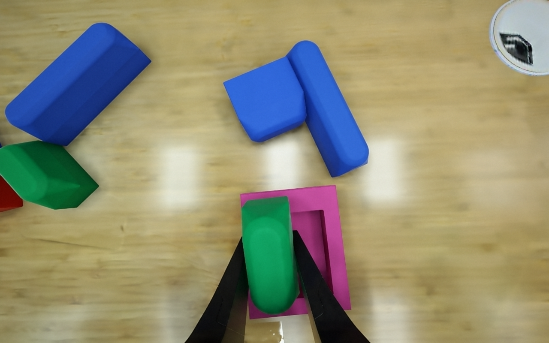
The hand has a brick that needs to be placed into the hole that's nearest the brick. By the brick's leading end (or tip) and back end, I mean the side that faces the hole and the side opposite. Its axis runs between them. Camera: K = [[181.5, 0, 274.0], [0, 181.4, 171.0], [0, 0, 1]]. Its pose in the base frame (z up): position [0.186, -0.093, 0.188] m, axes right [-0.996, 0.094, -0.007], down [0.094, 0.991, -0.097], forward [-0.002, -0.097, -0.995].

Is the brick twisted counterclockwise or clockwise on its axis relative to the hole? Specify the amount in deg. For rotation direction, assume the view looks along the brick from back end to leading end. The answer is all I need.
Counterclockwise, 1.5°

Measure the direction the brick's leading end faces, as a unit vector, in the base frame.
[-0.04, -0.17, -0.98]

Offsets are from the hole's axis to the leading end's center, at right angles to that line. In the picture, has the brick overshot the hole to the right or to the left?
It has overshot to the left.

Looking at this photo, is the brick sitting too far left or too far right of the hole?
It's sitting too far left.

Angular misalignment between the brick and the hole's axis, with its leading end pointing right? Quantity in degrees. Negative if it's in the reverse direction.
3.9

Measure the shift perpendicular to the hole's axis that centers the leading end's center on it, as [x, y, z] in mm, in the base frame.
[-26.9, 15.8, 0.0]

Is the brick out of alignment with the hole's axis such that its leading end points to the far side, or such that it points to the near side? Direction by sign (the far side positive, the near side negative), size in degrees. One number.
-9.5

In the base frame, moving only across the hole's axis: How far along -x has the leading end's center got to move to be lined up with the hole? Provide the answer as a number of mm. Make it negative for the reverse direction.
27

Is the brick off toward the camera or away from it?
toward
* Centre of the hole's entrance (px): [307, 253]
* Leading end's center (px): [272, 238]
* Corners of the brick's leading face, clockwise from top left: [246, 200], [287, 195], [297, 276], [257, 280]
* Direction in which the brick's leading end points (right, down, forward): [0.03, -0.08, 1.00]
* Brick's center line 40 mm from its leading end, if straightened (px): [270, 258]
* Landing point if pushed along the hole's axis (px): [272, 236]
